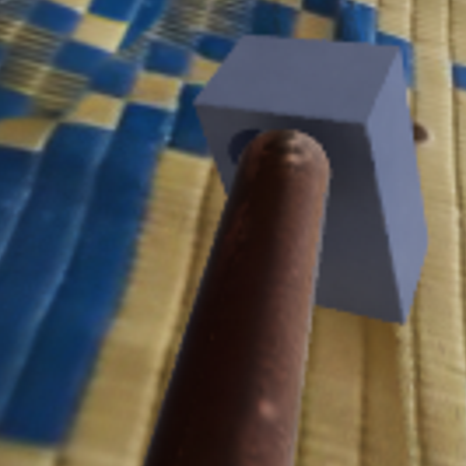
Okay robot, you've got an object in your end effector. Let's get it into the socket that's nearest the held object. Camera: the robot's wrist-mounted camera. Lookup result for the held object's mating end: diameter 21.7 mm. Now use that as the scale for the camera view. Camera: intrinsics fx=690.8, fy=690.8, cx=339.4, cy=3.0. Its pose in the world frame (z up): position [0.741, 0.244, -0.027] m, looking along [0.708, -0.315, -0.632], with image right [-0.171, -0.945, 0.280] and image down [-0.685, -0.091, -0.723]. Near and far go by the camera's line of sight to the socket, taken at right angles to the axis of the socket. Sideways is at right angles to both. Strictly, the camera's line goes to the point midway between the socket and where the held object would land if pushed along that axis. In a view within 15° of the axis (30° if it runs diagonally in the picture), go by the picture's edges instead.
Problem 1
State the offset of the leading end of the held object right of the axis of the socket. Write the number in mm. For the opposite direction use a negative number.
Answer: +3.2

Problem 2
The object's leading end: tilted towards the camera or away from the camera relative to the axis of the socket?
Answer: Away

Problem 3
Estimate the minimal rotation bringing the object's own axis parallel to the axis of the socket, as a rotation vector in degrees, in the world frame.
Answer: [-6, -11, -12]

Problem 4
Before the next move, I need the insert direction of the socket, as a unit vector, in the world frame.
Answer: [0.86, -0.51, 0.00]

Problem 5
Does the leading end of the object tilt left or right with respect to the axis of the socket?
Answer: Left

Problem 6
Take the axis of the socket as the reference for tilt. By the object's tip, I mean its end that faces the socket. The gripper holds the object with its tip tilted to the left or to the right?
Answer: The tip is tilted to the left.

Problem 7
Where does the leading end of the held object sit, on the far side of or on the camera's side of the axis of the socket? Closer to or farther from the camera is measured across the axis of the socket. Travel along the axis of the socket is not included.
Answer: Camera's side

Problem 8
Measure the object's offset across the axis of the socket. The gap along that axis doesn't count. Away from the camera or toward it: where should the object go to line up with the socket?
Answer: Away from it

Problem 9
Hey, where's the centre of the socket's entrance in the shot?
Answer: (270, 163)

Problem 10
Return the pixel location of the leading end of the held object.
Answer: (285, 162)

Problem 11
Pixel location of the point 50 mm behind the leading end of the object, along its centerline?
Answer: (244, 351)

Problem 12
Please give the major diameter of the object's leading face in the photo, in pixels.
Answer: 88 px

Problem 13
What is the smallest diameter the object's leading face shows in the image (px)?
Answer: 68 px

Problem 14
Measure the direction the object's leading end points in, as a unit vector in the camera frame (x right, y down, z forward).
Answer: [0.08, -0.45, 0.89]

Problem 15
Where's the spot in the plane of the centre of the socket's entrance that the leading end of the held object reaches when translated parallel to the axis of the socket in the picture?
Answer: (301, 133)

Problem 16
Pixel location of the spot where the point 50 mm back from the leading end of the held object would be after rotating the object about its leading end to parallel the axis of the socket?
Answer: (179, 359)

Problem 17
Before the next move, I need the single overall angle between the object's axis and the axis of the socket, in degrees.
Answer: 17°
